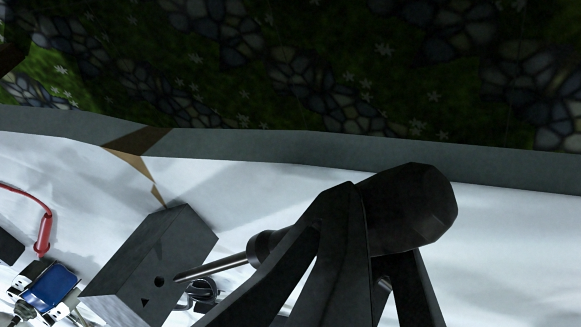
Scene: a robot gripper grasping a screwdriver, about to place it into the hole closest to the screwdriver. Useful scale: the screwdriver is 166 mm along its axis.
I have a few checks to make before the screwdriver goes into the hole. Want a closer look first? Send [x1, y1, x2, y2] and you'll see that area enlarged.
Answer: [140, 227, 240, 327]
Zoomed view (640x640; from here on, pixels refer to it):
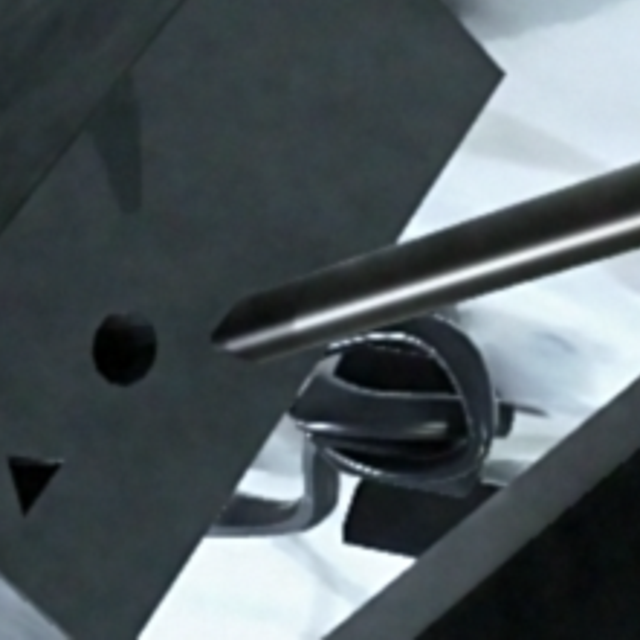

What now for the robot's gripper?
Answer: Tilt the screwdriver's rear end 5° down in the image and 9° farther from the camera, pivoting on its leading end. Move the screwdriver 2.4 mm closer to the camera. Then push it straight in.
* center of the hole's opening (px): (124, 347)
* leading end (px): (220, 339)
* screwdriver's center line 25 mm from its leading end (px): (360, 294)
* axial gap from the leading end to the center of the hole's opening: 11.0 mm
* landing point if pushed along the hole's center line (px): (148, 346)
